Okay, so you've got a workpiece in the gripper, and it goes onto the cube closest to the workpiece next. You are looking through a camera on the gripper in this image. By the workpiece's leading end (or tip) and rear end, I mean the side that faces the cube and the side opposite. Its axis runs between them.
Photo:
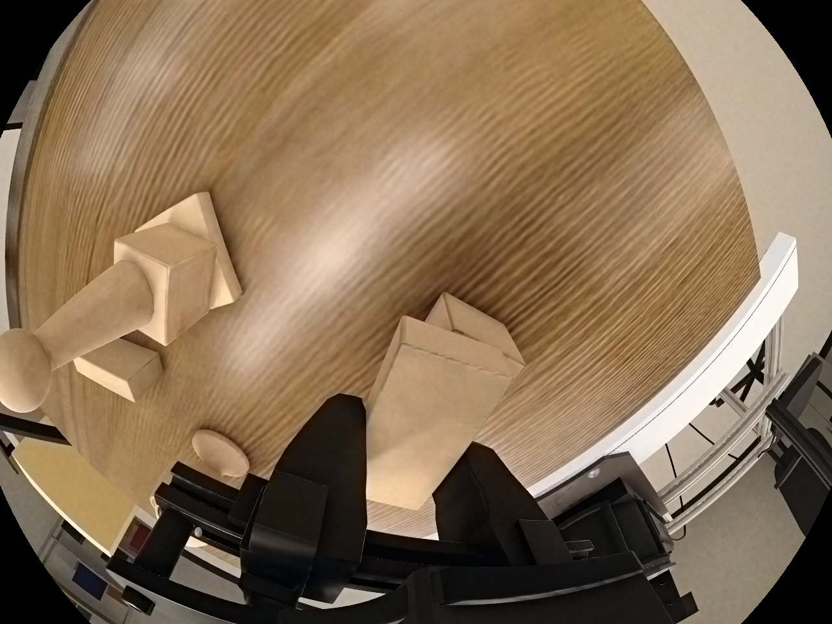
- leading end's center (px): (411, 415)
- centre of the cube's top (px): (466, 383)
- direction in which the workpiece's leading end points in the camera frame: [-0.02, -0.40, 0.92]
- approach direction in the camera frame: [-0.01, -0.41, 0.91]
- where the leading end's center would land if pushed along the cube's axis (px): (411, 393)
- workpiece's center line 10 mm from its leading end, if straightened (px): (411, 439)

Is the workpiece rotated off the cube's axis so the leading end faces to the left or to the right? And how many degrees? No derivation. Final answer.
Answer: left, 1 degree

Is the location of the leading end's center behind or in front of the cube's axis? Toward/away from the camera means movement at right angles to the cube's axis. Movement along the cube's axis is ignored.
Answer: behind

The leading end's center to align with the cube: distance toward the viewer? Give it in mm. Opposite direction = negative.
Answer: +1.9

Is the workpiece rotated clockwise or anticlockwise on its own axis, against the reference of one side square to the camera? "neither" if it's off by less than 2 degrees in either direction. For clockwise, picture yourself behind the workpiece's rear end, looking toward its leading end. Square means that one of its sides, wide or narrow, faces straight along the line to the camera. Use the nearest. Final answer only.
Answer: clockwise

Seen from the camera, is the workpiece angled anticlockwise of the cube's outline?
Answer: Yes

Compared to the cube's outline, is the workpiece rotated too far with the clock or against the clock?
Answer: against
